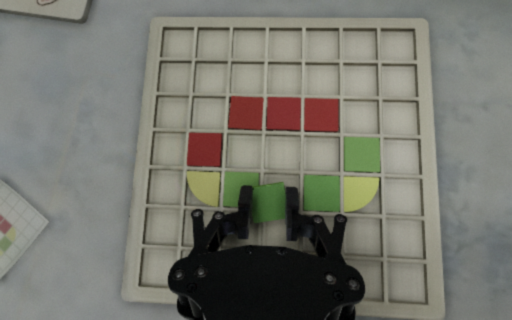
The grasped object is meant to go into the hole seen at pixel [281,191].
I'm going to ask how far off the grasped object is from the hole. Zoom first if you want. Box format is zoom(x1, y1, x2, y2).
zoom(210, 140, 340, 270)
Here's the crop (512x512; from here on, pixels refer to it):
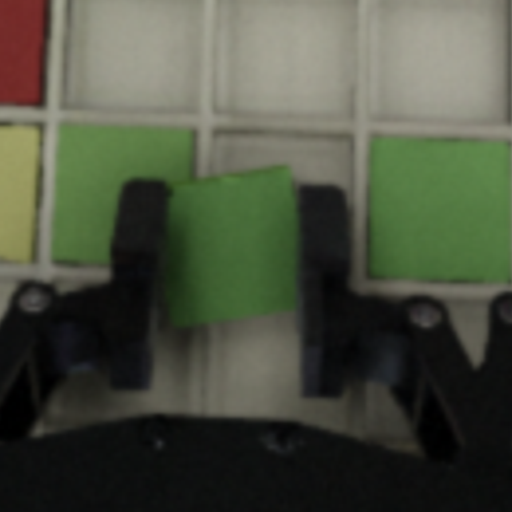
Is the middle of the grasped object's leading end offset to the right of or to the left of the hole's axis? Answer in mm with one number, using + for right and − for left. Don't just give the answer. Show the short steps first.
Leading end at (231, 243), hole at (281, 203)
Gap along the axis ≈ 5.9 mm
Pushed straight in, it lands at (231, 242)
Its miss has a component of 50.7 px left
Scale that way ≈ 5.37 px/mm
Offset = 50.7 / 5.37 = 9.4 mm
Answer: -9.4
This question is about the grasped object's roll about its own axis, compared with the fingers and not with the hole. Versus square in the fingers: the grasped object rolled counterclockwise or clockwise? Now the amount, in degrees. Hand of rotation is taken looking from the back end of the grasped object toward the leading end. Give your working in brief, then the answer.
Across its leading end, its midline runs from (161, 254) to (301, 232)
Square in the fingers, that would run from (160, 241) to (302, 245)
So it's rolled about 11° counterclockwise
Answer: 11 deg counterclockwise
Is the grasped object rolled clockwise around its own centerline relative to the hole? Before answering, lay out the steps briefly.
Across its leading end, its midline runs from (161, 254) to (301, 232)
Matched to the hole, that would run from (160, 240) to (302, 246)
So it's rolled about 12° counterclockwise
Answer: No
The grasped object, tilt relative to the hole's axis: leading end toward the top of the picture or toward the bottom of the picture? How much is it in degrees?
Hard to tell from this view: somewhere between 35 deg up and 11 deg down. I'd look again from closer, or from another side.
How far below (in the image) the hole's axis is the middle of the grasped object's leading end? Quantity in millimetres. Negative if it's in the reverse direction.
7.3
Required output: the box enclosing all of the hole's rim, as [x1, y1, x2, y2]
[207, 129, 355, 279]
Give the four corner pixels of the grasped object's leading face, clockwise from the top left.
(148, 186), (290, 163), (313, 300), (174, 320)
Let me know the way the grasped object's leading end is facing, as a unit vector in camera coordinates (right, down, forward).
[0.07, -0.17, 0.98]
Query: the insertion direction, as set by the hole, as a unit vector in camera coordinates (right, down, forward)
[0.05, 0.14, 0.99]
